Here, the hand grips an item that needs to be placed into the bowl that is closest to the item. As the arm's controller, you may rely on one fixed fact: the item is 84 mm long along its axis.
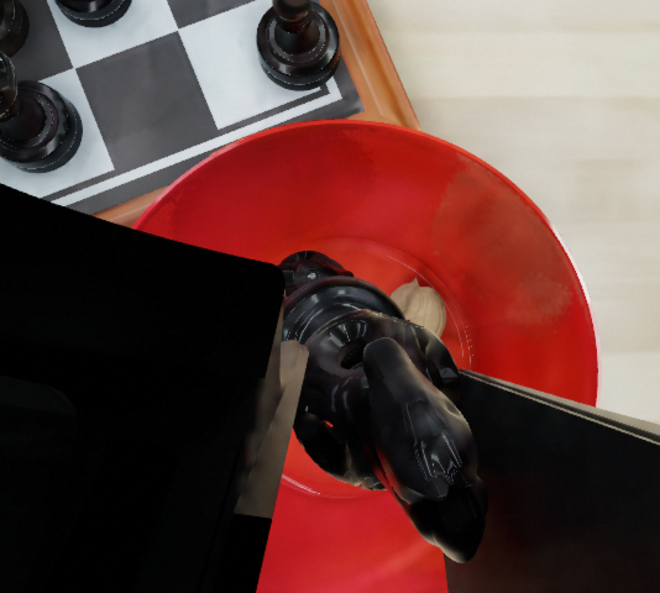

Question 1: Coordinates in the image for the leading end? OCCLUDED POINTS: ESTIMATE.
[338, 347]
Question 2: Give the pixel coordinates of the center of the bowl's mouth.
[347, 369]
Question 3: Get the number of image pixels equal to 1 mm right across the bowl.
3.8
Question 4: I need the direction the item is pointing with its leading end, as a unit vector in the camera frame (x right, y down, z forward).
[-0.17, -0.08, 0.98]
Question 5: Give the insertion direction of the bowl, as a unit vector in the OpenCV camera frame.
[-0.06, 0.09, 0.99]
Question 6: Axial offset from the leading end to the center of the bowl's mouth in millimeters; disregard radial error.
Unclear when looking along the axis: roughly 24 to 43 mm. A look from the side would settle it.
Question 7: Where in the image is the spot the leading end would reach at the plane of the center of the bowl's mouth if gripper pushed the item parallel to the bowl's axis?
[338, 348]
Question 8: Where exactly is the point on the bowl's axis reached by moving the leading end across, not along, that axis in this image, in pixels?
[349, 373]
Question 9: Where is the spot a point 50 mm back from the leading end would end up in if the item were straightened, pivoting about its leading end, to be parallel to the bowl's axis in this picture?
[338, 343]
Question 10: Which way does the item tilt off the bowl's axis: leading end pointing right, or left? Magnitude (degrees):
Left, 6 deg
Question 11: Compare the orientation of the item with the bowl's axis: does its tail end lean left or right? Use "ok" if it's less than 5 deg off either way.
Right
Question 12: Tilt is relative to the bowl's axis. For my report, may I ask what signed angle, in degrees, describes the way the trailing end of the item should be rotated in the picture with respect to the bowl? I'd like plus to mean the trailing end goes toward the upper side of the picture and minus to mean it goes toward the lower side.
+10°
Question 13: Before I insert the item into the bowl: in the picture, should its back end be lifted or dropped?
Lifted
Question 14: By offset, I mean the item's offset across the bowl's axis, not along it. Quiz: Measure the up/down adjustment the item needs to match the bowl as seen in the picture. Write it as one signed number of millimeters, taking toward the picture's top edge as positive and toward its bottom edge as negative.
-5.6 mm
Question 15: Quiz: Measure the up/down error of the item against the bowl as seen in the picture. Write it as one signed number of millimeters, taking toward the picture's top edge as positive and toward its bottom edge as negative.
+5.6 mm
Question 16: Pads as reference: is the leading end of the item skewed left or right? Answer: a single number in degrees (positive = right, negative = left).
-3
